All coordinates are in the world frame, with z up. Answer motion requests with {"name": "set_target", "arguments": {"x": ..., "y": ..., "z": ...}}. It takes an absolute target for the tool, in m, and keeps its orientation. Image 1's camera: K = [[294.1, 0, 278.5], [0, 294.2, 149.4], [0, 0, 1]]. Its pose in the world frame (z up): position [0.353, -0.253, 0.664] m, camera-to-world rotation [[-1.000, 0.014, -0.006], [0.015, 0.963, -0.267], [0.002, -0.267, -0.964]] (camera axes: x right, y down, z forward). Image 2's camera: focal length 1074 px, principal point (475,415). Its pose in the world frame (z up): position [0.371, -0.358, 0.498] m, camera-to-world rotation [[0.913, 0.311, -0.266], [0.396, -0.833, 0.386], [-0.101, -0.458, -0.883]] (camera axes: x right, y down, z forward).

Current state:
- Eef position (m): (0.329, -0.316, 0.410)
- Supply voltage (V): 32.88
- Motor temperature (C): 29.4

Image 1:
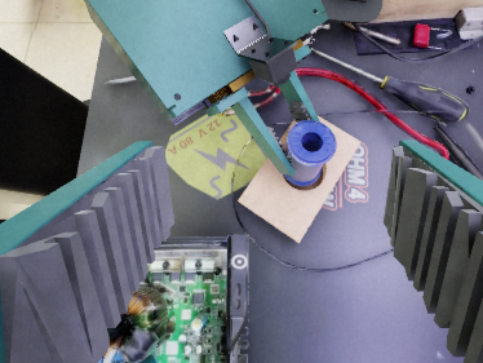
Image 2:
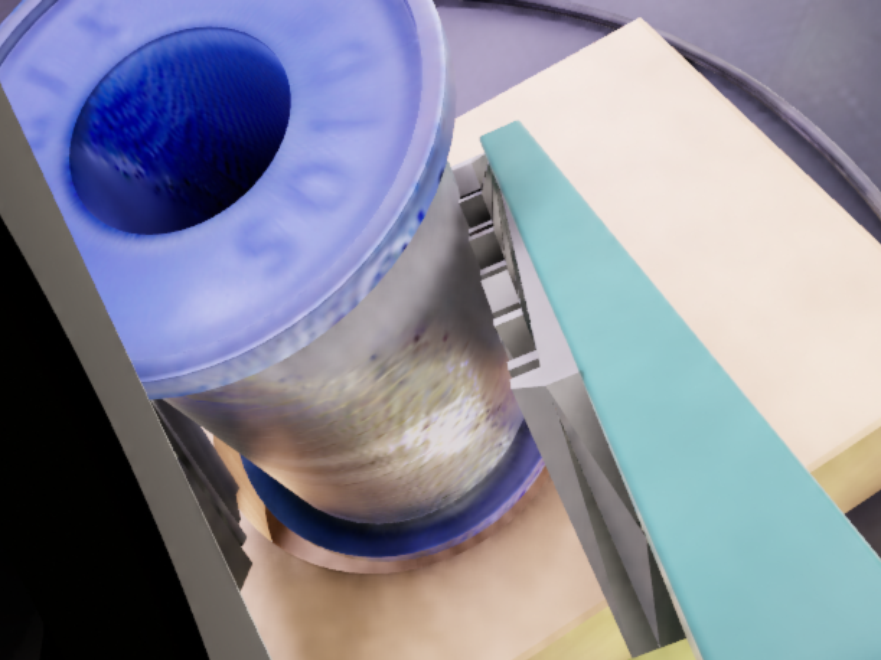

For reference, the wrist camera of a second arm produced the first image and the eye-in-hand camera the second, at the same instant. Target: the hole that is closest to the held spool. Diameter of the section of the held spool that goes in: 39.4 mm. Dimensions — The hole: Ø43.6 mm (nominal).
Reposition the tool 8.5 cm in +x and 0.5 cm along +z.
{"name": "set_target", "arguments": {"x": 0.414, "y": -0.316, "z": 0.415}}
